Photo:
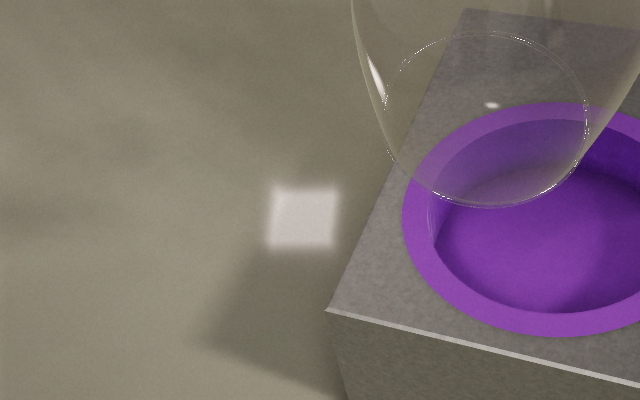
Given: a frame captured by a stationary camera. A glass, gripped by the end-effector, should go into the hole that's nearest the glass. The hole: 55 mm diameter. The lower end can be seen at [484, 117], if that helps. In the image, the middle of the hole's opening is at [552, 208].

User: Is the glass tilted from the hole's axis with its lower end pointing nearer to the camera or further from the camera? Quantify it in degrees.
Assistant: Further, 13°

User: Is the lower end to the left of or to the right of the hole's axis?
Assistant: Left

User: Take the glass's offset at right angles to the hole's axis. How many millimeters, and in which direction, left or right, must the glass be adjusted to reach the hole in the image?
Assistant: 14.5 mm, right

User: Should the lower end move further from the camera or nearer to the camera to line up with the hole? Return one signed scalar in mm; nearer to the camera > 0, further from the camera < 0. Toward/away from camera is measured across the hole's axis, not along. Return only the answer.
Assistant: 19.8

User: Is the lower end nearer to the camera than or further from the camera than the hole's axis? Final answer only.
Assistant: Further

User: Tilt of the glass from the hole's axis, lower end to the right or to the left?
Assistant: Left

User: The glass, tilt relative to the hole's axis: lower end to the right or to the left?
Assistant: Left

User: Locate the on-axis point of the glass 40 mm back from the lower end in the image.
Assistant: [501, 5]

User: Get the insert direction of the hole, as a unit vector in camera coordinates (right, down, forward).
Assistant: [0.16, 0.65, 0.75]

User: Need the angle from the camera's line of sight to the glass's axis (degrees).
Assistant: 33°

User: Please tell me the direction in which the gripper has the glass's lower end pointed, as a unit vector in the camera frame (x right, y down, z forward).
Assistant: [0.06, 0.47, 0.88]

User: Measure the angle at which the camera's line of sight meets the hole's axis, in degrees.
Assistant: 40°

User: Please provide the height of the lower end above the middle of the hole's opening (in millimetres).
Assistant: 9.4 mm

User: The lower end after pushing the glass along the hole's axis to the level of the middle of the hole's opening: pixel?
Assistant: [485, 145]
